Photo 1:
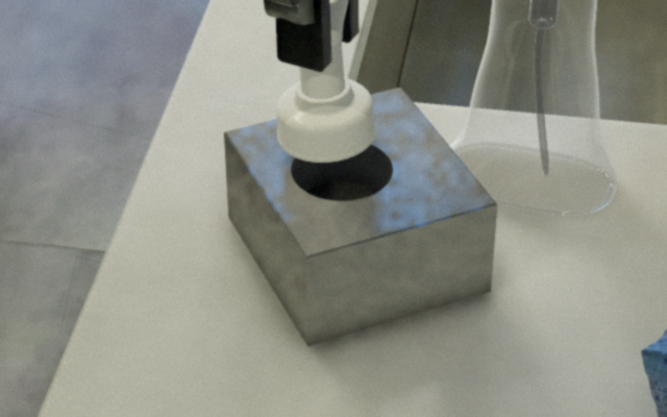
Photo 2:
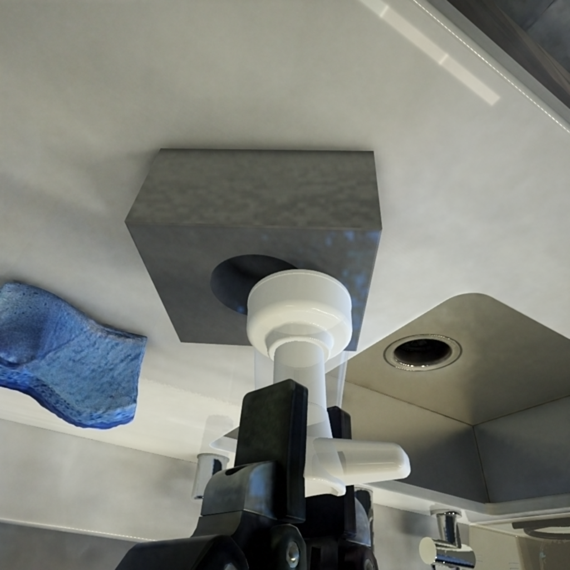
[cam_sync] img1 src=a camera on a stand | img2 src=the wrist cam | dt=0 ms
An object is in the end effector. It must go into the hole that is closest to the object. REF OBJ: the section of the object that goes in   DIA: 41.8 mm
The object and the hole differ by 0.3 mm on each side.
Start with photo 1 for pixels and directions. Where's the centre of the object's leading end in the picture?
(327, 133)
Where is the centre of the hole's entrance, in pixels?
(341, 169)
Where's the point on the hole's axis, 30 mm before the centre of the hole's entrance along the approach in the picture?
(342, 110)
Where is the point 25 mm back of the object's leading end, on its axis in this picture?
(322, 84)
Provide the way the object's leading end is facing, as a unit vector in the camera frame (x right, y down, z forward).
[0.07, 0.79, 0.61]
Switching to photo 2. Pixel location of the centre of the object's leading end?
(299, 304)
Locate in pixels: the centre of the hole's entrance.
(260, 289)
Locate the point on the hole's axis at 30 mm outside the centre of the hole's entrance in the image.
(250, 352)
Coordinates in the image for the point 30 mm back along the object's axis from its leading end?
(298, 370)
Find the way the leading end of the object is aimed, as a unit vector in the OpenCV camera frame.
[0.03, -0.74, 0.67]
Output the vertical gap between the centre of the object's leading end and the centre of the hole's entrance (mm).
7 mm
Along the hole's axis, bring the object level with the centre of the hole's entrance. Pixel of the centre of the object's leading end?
(300, 291)
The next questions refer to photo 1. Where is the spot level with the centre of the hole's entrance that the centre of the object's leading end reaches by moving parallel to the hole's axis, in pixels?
(327, 146)
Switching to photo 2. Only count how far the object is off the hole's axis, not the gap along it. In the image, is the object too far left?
No
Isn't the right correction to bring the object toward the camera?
No
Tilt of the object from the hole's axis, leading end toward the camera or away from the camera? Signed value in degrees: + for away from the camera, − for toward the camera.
3
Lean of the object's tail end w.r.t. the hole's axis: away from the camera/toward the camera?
Toward
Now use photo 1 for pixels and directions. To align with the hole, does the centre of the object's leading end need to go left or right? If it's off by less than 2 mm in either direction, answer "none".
Right
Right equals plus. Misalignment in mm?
-6 mm
